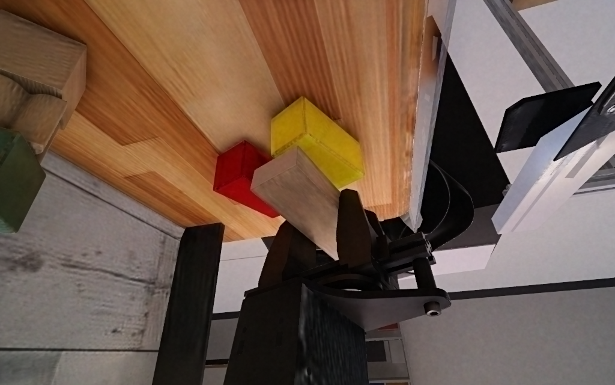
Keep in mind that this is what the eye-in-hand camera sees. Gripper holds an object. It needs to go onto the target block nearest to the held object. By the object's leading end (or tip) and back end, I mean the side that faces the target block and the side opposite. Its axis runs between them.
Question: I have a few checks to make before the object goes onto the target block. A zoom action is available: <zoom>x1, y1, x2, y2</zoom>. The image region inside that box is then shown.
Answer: <zoom>210, 110, 420, 320</zoom>
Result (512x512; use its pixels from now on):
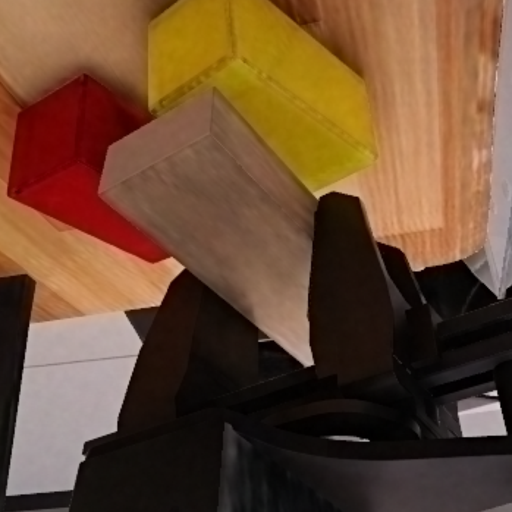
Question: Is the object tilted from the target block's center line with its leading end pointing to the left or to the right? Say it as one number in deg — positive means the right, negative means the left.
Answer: +3
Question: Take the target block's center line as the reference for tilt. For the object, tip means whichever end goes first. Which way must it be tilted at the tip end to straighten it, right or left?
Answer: left
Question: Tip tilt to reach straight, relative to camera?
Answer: 14° toward the camera.
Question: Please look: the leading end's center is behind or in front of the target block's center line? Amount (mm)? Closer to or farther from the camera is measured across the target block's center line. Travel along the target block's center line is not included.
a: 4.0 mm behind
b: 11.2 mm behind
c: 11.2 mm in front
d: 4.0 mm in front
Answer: a
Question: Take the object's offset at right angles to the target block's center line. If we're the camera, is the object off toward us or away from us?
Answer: away from us
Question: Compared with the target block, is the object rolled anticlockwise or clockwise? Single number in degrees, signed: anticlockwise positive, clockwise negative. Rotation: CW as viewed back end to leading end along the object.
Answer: -6
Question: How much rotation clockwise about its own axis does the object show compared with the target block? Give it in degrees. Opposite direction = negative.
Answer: +6
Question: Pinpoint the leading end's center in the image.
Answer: (279, 235)
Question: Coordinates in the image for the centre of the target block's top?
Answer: (271, 140)
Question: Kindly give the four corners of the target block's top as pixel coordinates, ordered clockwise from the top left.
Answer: (145, 113), (233, 56), (382, 164), (299, 202)
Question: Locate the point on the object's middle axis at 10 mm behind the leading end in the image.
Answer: (280, 268)
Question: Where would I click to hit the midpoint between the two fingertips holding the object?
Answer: (285, 253)
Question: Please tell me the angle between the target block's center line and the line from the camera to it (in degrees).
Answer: 55
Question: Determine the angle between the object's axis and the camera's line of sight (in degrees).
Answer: 49
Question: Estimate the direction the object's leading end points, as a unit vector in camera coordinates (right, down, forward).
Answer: [0.02, -0.72, 0.69]
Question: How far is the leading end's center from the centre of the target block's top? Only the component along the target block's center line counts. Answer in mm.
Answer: 24.9 mm
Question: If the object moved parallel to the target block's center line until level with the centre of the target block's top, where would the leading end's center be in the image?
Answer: (272, 149)
